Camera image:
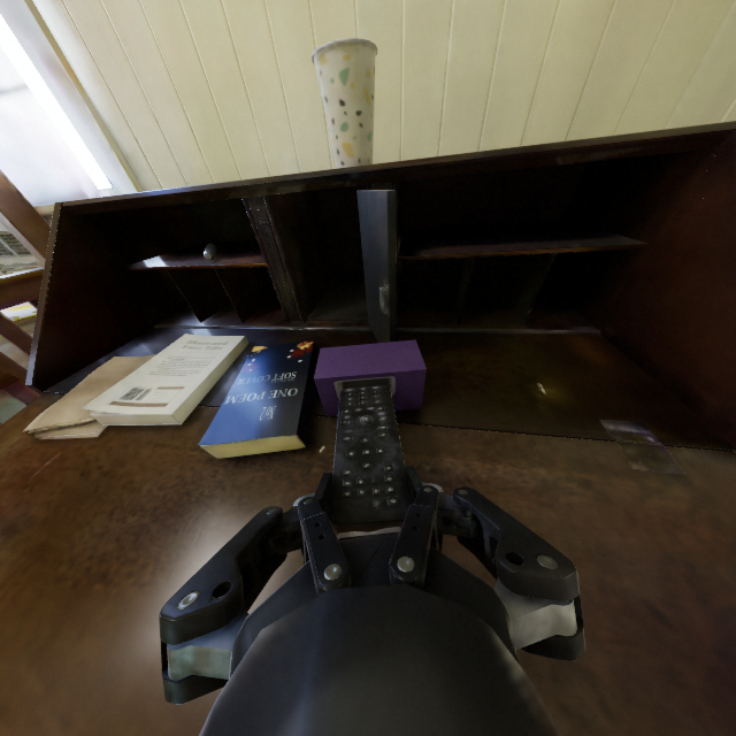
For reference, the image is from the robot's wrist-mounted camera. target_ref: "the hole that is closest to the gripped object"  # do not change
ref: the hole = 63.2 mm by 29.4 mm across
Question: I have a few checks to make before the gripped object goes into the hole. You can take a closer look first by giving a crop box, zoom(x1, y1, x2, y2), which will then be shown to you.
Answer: zoom(240, 370, 470, 600)
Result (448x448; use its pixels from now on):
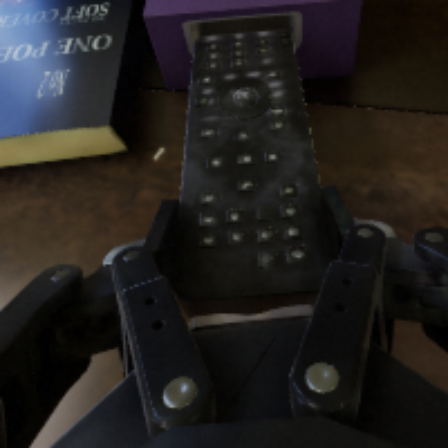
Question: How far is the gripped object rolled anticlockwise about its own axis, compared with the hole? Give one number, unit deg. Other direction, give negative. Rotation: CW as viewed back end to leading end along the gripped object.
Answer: -1
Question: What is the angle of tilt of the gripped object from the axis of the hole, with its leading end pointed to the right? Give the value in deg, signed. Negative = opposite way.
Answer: 0
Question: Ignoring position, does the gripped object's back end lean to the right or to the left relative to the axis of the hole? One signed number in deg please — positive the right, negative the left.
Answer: 0
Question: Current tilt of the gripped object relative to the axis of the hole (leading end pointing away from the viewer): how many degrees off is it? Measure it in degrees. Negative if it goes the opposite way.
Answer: 4
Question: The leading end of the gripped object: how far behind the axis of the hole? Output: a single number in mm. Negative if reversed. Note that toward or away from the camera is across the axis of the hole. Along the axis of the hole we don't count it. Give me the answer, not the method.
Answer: 2.5
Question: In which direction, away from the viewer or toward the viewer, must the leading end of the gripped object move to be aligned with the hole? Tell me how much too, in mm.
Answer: 2.5 mm toward
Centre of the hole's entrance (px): (243, 35)
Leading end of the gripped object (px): (243, 45)
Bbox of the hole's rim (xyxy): [188, 14, 294, 55]
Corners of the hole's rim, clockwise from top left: (188, 22), (294, 14), (294, 47), (196, 55)
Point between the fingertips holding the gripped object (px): (251, 210)
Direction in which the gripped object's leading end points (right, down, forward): [-0.04, -0.59, 0.80]
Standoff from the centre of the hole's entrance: 6.0 mm
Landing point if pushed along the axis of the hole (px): (243, 38)
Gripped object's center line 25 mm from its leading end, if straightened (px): (245, 78)
